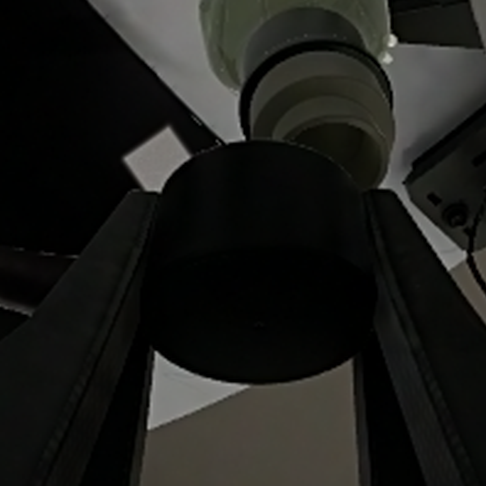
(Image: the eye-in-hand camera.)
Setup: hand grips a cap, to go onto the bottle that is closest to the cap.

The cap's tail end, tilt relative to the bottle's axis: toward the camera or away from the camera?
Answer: Away
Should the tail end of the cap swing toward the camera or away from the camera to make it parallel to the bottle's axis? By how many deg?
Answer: Toward, 7 degrees
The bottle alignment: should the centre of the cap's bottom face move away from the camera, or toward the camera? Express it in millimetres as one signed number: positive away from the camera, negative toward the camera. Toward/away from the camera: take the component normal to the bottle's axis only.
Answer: -2
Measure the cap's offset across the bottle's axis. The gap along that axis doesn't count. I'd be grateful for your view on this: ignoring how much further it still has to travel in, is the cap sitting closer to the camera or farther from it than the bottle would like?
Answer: farther
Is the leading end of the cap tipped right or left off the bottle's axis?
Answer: Right
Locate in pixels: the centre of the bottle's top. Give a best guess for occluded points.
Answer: (330, 166)
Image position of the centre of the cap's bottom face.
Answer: (259, 215)
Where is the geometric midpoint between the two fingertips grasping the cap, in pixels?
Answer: (260, 215)
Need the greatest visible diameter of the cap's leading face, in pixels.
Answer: 205 px
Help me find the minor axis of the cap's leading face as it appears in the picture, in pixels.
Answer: 143 px
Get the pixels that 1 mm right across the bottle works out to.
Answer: 6.4
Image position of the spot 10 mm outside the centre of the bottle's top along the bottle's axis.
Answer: (337, 201)
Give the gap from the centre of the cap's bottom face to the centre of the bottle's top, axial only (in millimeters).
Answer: 8 mm
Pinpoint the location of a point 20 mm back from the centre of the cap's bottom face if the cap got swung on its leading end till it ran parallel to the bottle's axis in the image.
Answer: (261, 303)
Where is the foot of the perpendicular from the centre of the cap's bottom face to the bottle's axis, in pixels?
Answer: (336, 193)
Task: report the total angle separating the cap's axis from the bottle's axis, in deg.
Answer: 7 degrees
